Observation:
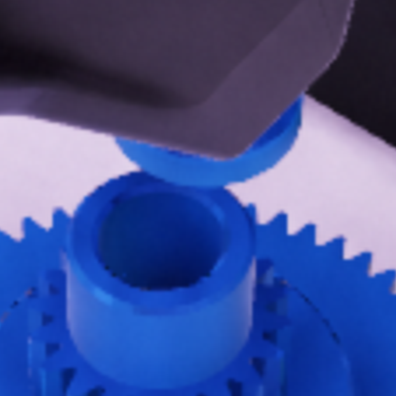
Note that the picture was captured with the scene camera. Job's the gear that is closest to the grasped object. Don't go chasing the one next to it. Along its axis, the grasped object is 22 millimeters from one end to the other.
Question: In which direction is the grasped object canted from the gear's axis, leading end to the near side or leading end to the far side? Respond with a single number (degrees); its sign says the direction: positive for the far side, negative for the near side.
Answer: 1

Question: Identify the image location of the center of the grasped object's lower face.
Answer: (204, 116)

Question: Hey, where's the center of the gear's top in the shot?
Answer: (161, 236)

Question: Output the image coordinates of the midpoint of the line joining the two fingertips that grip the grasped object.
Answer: (229, 18)

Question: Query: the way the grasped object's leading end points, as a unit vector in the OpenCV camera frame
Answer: [-0.09, 0.67, 0.74]

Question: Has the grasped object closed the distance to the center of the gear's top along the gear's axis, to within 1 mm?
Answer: No

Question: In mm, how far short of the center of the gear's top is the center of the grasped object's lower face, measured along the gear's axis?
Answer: 15.8 mm

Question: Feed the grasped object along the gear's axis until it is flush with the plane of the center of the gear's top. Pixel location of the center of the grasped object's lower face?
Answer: (200, 248)
